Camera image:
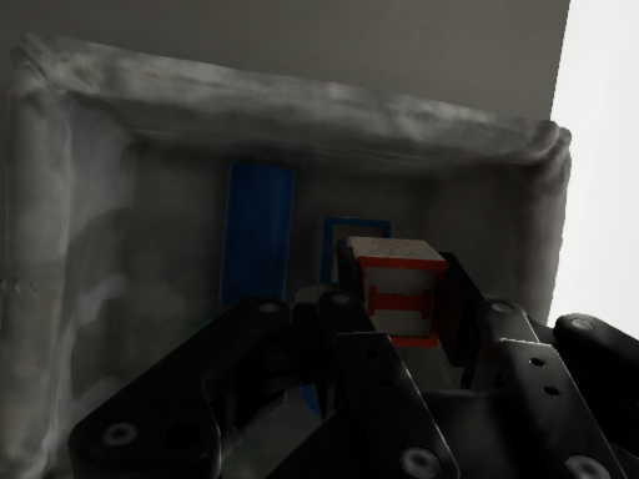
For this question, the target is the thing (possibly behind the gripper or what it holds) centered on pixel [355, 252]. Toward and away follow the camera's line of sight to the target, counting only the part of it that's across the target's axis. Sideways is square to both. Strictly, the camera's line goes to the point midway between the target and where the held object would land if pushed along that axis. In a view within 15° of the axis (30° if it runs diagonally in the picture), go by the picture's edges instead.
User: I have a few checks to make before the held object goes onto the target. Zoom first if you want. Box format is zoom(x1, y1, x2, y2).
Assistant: zoom(270, 190, 440, 360)
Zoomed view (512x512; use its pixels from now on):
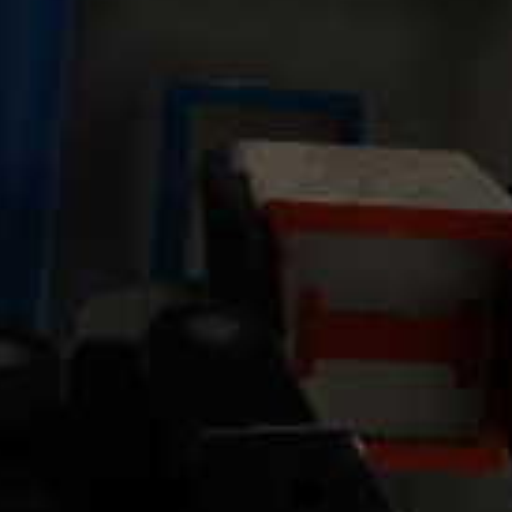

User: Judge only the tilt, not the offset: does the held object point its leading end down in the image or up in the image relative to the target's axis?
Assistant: Up

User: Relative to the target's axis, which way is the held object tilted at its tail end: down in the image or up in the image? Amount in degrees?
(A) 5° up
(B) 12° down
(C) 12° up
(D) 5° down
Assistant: B

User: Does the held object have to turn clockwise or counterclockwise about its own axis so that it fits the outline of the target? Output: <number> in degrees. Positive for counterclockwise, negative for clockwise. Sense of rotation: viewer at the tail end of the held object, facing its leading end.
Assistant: -2

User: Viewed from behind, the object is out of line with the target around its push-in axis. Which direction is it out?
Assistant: Counterclockwise

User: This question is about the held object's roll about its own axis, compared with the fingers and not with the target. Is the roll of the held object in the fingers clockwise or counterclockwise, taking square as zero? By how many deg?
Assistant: 0°

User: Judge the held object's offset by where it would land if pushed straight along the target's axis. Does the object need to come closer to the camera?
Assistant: Yes.
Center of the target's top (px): (258, 188)
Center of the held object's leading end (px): (339, 260)
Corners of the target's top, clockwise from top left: (164, 77), (366, 93), (350, 296), (148, 286)
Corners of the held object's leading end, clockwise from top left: (233, 139), (466, 151), (441, 376), (216, 365)
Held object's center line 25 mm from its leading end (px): (374, 328)
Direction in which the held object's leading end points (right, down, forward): [-0.03, -0.22, 0.97]
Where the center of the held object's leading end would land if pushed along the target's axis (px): (285, 236)
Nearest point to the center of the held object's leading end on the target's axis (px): (309, 206)
